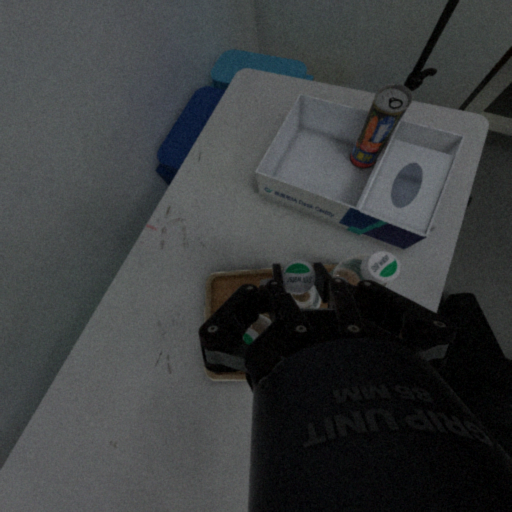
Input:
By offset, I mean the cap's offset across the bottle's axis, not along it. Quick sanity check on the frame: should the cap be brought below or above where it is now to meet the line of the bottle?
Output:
Below
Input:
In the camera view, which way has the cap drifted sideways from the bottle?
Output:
To the left
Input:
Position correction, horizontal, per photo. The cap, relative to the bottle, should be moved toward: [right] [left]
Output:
Right
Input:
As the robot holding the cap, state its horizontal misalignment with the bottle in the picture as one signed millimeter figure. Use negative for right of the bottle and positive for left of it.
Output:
+5.6 mm
